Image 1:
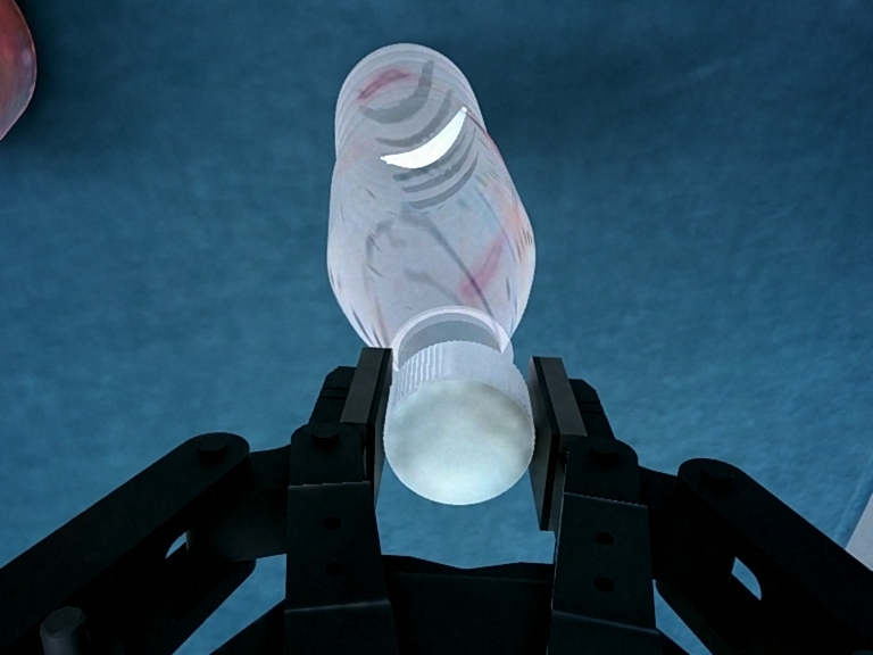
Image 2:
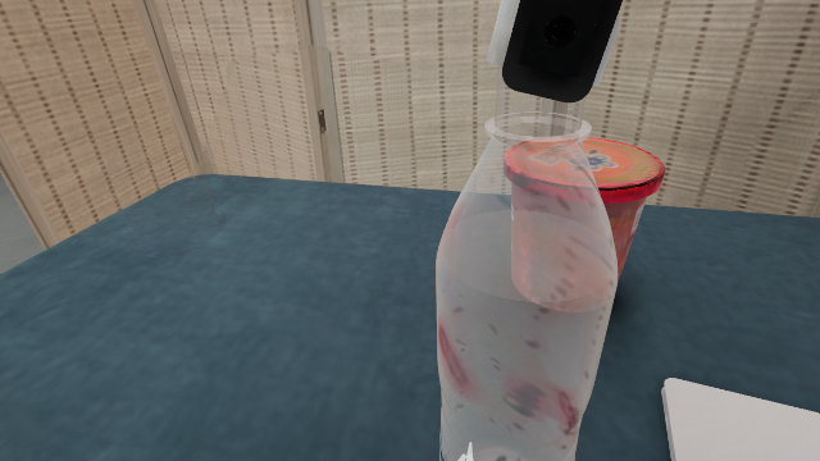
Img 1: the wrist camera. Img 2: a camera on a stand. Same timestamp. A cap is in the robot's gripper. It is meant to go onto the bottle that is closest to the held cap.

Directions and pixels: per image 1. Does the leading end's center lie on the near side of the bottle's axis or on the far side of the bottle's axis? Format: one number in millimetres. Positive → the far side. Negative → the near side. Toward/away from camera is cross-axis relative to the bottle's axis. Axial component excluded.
0.2
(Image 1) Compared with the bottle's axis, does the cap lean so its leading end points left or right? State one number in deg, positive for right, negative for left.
5
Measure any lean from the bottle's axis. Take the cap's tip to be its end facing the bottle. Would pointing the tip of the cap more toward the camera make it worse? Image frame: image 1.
No
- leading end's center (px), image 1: (458, 403)
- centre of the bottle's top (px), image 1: (450, 363)
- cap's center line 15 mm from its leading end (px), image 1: (459, 438)
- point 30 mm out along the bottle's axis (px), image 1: (465, 447)
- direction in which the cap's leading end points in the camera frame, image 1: [0.02, -0.40, 0.92]
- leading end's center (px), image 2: (541, 72)
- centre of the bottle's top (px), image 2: (536, 123)
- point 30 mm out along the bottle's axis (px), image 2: (547, 16)
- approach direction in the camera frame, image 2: [0.04, 0.87, 0.49]
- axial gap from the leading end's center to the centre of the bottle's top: 15.3 mm
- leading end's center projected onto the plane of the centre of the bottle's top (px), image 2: (536, 124)
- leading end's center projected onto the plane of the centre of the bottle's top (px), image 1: (451, 364)
